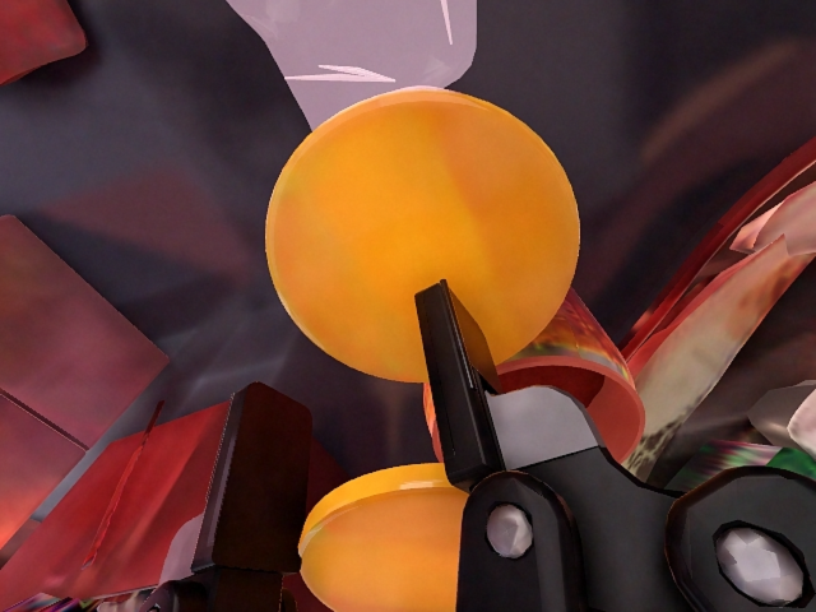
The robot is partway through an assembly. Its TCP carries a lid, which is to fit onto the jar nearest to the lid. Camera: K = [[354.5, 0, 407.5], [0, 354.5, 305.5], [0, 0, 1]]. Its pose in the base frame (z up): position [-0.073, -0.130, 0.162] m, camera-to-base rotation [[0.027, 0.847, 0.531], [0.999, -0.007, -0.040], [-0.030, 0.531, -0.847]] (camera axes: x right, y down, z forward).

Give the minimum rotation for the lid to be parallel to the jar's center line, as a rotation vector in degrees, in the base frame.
[-2, 3, 0]
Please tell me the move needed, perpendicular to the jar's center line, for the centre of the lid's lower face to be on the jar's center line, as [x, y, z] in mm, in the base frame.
[-1.1, 28.4, 0.0]
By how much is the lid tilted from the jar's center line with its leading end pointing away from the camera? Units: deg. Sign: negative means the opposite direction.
+3
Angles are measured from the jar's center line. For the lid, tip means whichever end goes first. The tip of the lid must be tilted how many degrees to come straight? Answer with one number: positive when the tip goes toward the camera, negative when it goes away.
+3°
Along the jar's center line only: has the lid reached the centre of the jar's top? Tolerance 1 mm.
no
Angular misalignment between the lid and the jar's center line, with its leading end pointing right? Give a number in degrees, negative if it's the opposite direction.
+1
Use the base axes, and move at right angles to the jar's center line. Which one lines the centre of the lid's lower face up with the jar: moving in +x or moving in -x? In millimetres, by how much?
-x, 1.1 mm
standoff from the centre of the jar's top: 31.7 mm
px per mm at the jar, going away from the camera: 2.1
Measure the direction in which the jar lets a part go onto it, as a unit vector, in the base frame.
[0.00, 0.00, -1.00]
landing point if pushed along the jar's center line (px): [440, 440]
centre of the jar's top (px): [535, 439]
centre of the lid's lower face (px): [446, 559]
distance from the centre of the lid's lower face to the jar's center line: 28.4 mm
